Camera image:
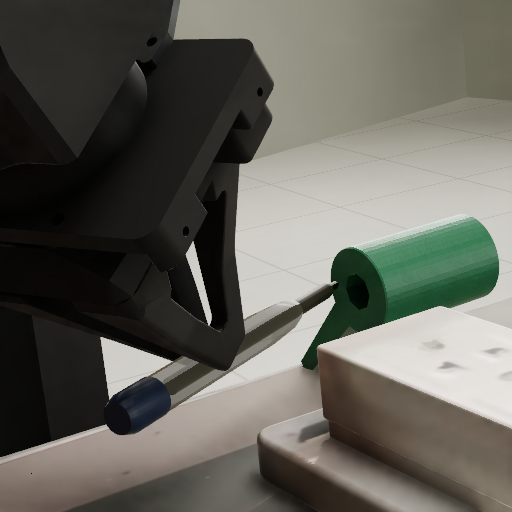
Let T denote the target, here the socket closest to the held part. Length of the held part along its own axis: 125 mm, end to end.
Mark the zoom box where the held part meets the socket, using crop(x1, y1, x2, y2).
crop(270, 230, 410, 370)
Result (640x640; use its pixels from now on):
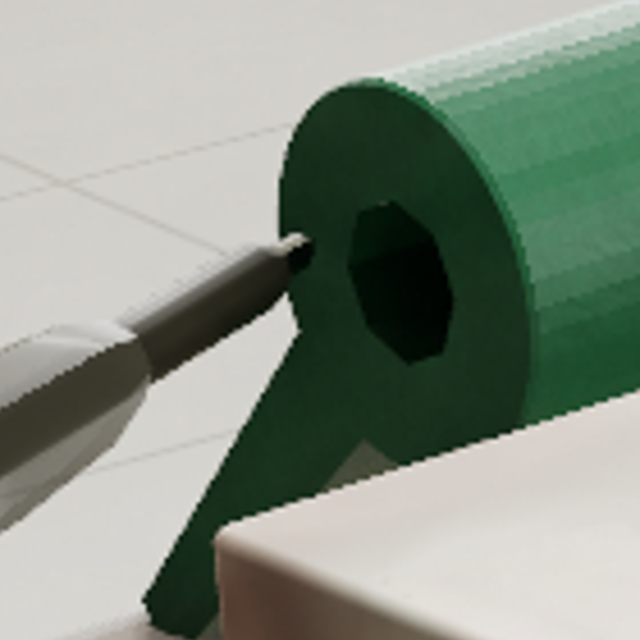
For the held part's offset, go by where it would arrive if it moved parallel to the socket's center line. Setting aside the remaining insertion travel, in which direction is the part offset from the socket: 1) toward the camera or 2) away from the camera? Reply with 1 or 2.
2
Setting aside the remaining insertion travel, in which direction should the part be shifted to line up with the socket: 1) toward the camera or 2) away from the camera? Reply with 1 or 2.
1
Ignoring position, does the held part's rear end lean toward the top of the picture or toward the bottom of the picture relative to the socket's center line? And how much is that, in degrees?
down, 8°
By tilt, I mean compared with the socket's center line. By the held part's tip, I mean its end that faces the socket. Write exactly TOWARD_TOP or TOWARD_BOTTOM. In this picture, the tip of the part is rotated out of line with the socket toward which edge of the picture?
TOWARD_TOP
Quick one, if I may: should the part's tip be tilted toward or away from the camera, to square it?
Toward
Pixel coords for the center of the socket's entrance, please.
(400, 282)
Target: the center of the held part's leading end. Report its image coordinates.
(316, 239)
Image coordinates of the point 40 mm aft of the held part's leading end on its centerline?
(38, 409)
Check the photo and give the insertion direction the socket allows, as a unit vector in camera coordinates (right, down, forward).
[0.82, -0.24, 0.51]
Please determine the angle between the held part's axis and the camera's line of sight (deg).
36°
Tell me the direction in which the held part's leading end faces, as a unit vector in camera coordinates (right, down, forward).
[0.55, -0.29, 0.78]
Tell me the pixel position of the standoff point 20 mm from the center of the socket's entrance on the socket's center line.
(188, 349)
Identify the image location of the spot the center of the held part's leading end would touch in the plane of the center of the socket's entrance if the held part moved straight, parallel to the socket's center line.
(320, 238)
